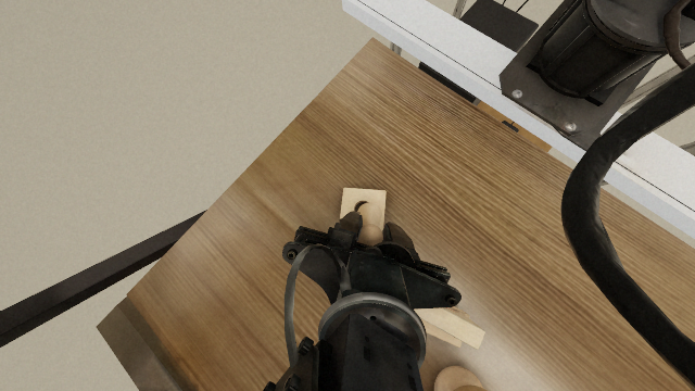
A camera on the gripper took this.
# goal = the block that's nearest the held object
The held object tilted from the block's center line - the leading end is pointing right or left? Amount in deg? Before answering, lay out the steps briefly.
Leading end at (369, 214)
50 mm back along its center line: (369, 237)
If it were straight, that would be at (369, 206)
The difference has a component of 0.1 px right
At about 1.31 px/mm, that's 0.1 / 1.31 = 0.1 mm
Its top leans asin(0.1 / 50) = 0° that way
Answer: 0°

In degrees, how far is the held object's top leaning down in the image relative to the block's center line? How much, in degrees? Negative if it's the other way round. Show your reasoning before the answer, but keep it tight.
Leading end at (369, 214)
50 mm back along its center line: (369, 237)
If it were straight, that would be at (369, 206)
The difference has a component of 29.8 px down in the image
At about 1.31 px/mm, that's 29.8 / 1.31 = 22.7 mm
Its top leans asin(22.7 / 50) = 27° that way, so its leading end points up in the image
Answer: 27

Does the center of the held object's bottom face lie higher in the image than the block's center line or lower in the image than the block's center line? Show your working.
Leading end at (369, 214), block at (362, 209)
Gap along the axis ≈ 9.7 mm
Pushed straight on, it lands at (369, 215)
Its miss has a component of 6.3 px down in the image
Scale that way ≈ 0.97 px/mm
Offset = 6.3 / 0.97 = 6.5 mm
Answer: Lower
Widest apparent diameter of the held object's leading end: 25 px
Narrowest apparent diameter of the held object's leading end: 23 px
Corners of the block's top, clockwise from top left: (343, 187), (386, 190), (383, 233), (338, 228)
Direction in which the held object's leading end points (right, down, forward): [0.09, -0.27, 0.96]
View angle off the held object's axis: 20°
